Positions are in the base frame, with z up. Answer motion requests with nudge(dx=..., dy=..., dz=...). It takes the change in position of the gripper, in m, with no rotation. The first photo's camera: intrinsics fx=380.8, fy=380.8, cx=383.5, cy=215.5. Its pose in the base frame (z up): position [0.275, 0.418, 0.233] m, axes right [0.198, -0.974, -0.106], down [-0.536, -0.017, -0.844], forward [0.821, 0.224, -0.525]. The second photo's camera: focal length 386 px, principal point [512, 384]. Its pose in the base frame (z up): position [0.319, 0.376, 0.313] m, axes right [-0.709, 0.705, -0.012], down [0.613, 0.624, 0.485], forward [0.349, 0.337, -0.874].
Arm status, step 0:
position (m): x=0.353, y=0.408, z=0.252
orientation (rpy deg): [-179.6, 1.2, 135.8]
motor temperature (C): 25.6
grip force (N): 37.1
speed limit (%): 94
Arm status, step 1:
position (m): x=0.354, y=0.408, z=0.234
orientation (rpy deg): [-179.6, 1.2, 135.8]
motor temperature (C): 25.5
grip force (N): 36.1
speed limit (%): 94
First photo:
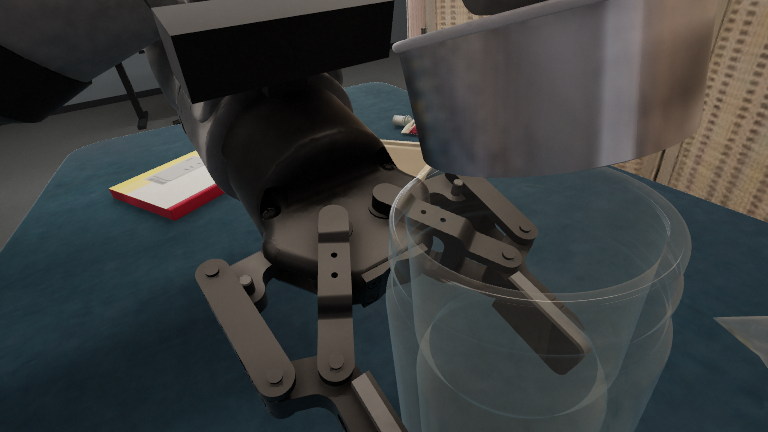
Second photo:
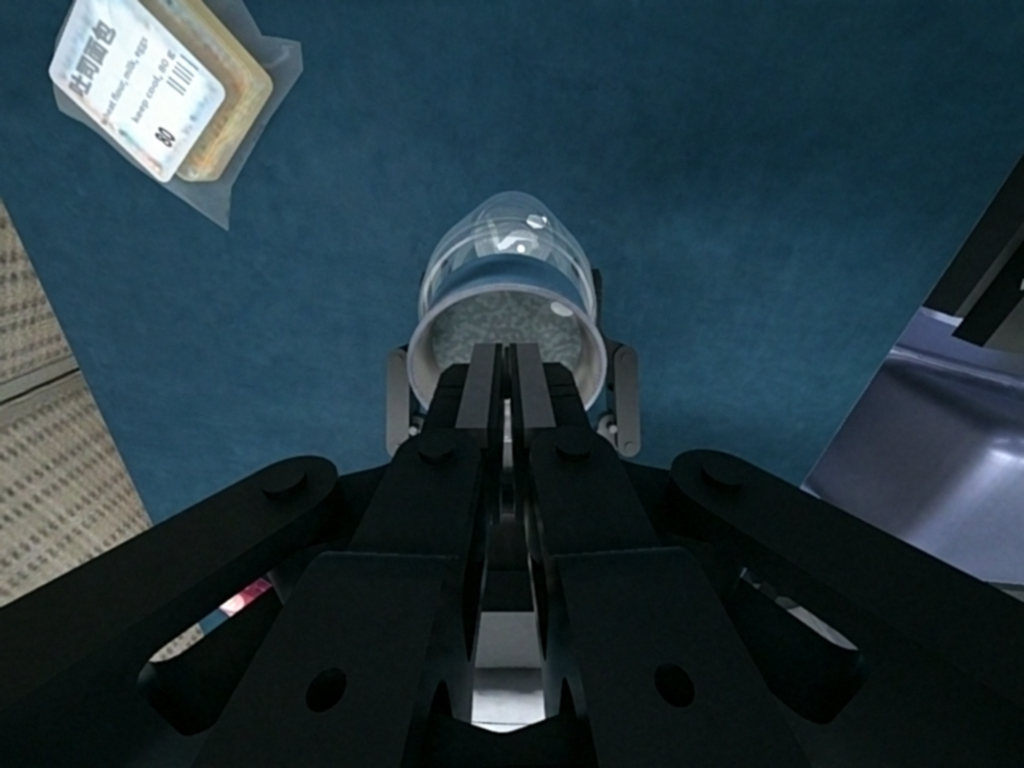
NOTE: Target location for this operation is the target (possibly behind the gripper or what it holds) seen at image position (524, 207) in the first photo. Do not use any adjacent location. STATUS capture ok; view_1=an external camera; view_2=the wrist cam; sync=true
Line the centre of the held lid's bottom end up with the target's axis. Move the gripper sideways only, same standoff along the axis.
nudge(dx=0.002, dy=0.002, dz=0.000)
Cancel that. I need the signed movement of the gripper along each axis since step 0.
x=0.001, y=0.000, z=-0.018
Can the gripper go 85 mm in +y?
nudge(dx=0.000, dy=0.085, dz=0.000)
